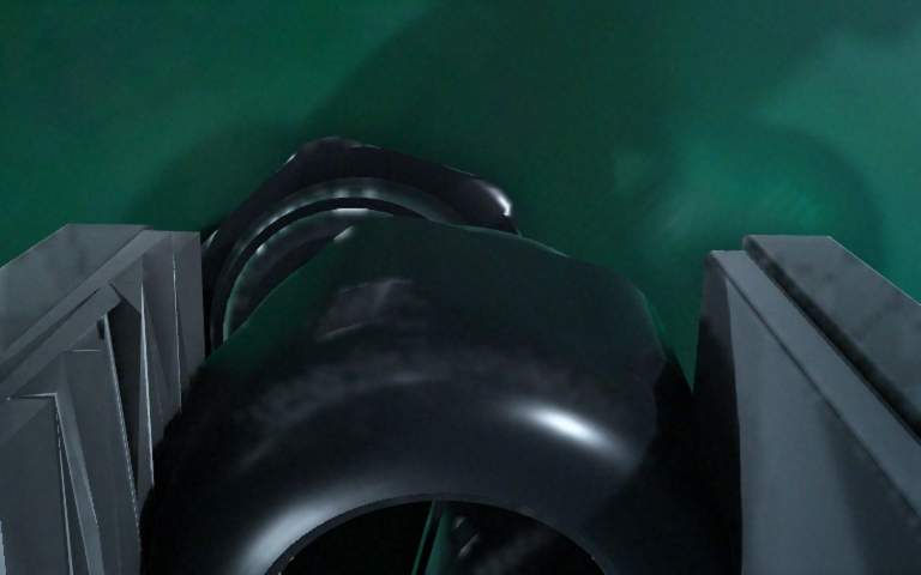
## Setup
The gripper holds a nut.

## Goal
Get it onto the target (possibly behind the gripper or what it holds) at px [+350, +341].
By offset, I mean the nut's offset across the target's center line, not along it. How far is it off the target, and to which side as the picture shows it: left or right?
9 mm to the right
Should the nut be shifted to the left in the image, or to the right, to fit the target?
It should be shifted to the left.
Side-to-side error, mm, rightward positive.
9 mm
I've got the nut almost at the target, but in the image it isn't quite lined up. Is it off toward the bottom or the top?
bottom
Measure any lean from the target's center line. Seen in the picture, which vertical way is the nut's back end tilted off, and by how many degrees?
Down, 21.0°
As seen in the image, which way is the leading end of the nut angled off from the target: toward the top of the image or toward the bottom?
top
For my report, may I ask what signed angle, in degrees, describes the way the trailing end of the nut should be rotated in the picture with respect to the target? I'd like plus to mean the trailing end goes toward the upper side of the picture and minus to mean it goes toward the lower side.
+21.0°
